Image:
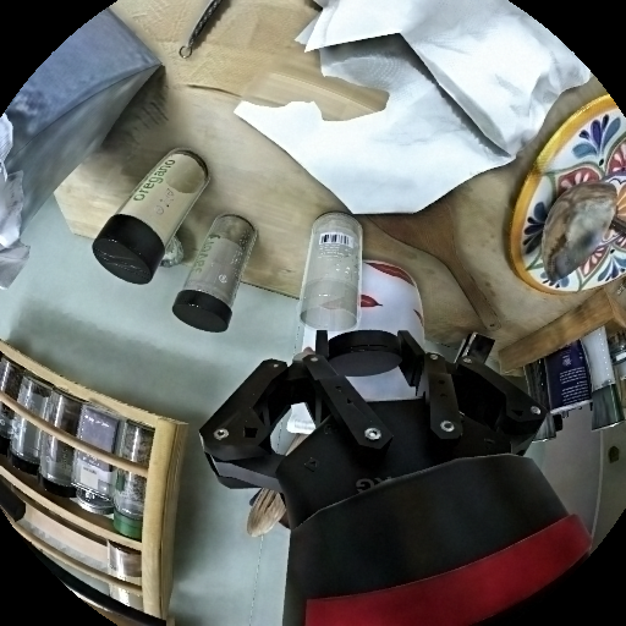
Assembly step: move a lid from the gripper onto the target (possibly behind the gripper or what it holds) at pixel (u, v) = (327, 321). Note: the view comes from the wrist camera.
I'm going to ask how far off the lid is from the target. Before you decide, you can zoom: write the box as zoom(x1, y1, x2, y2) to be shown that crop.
zoom(230, 230, 490, 490)
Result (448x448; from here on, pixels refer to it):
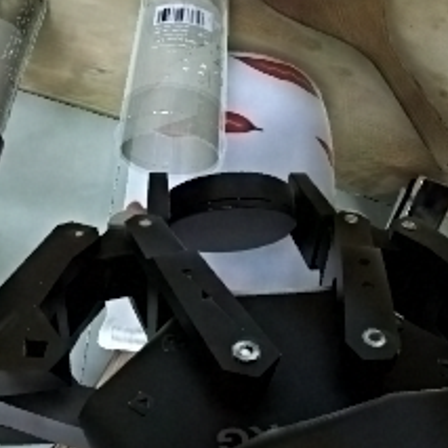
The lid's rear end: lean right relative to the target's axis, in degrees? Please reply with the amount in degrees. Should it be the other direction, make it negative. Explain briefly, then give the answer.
Leading end at [227, 201]
10 mm back along its center line: [229, 226]
If it were straight, that would be at [226, 226]
The difference has a component of 3.1 px right
At about 2.63 px/mm, that's 3.1 / 2.63 = 1.2 mm
Its rear end leans asin(1.2 / 10) = 7° that way, so its leading end points left
Answer: 7
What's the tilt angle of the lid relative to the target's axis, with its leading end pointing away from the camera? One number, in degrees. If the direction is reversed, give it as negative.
3
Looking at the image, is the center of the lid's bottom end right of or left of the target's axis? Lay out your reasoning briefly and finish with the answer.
Leading end at [227, 201], target at [168, 158]
Gap along the axis ≈ 19.6 mm
Pushed straight on, it lands at [229, 156]
Its miss has a component of 60.9 px right
Scale that way ≈ 2.43 px/mm
Offset = 60.9 / 2.43 = 25.1 mm
Answer: Right
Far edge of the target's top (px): [169, 180]
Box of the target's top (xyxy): [114, 130, 223, 180]
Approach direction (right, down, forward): [0.13, -0.87, 0.47]
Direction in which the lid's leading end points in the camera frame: [0.01, -0.85, 0.52]
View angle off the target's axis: 64 degrees
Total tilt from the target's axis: 7 degrees
